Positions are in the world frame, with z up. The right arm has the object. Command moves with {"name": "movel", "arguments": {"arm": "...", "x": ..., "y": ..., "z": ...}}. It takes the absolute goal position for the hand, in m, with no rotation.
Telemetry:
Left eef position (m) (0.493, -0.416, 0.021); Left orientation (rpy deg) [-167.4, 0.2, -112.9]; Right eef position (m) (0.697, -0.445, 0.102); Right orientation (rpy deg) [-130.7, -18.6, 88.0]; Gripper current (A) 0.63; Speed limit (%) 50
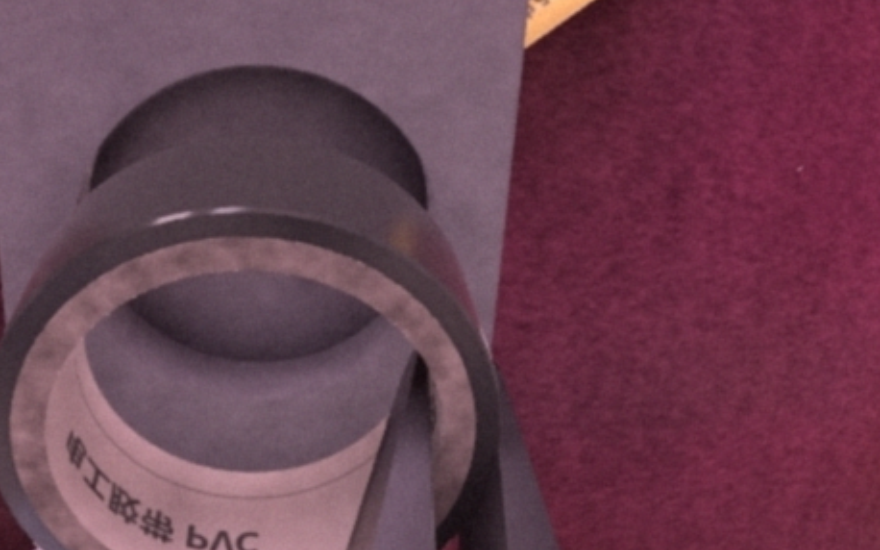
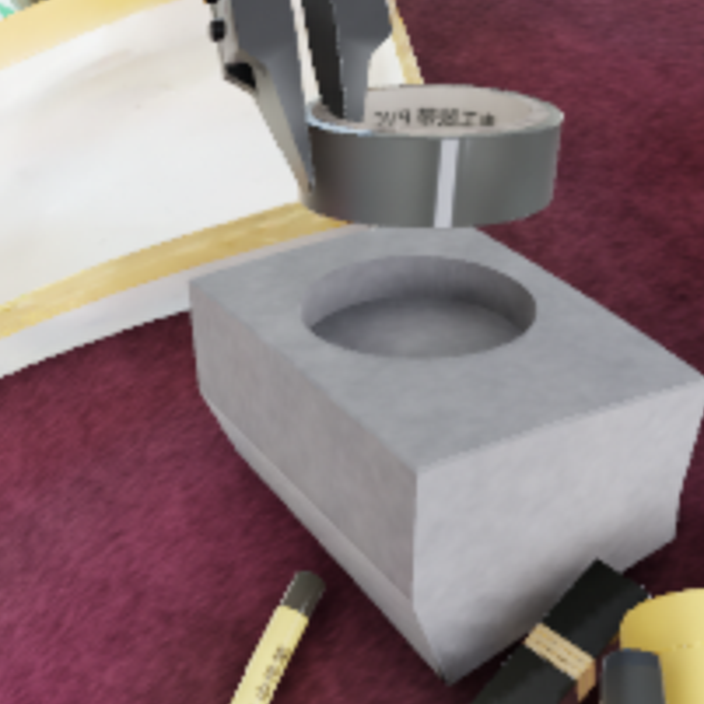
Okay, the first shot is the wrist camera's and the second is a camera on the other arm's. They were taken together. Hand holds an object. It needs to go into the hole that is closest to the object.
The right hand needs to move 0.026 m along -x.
{"name": "movel", "arguments": {"arm": "right", "x": 0.671, "y": -0.445, "z": 0.102}}
